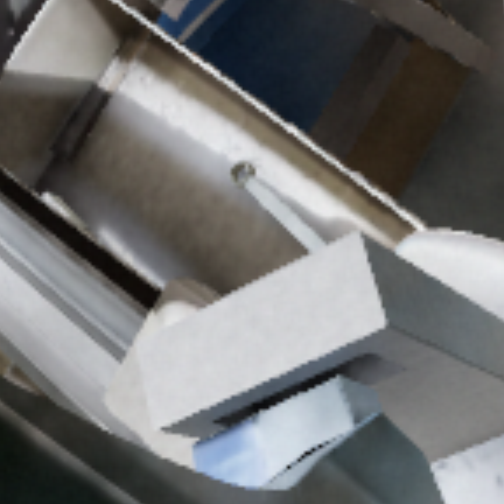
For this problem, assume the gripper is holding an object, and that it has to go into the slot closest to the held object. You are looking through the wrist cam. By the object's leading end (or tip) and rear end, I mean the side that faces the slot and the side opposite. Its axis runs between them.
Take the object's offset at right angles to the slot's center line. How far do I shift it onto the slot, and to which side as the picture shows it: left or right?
5.1 mm to the right

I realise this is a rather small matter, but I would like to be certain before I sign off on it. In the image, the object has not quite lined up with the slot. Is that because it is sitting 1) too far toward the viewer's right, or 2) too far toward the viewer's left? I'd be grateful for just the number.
2

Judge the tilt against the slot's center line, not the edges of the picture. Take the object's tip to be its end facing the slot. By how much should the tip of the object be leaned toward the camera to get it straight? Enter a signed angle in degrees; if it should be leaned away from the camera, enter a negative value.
1.7°

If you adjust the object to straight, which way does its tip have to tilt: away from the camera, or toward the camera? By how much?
Toward the camera, 1.7 degrees
